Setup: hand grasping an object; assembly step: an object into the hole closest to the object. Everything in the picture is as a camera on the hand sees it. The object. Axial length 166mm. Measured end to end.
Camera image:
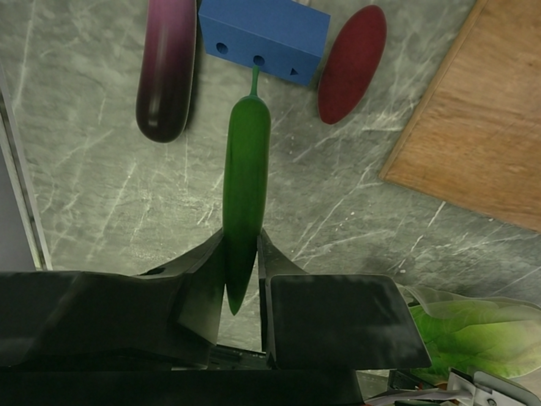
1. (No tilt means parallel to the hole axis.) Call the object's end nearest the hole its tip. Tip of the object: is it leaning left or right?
Left.

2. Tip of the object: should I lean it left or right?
Right.

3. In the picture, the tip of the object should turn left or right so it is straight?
right

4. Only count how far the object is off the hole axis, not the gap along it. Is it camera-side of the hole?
Yes.

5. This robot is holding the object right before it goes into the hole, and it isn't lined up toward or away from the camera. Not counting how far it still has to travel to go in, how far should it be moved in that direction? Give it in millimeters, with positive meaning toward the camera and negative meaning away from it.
-3.7 mm
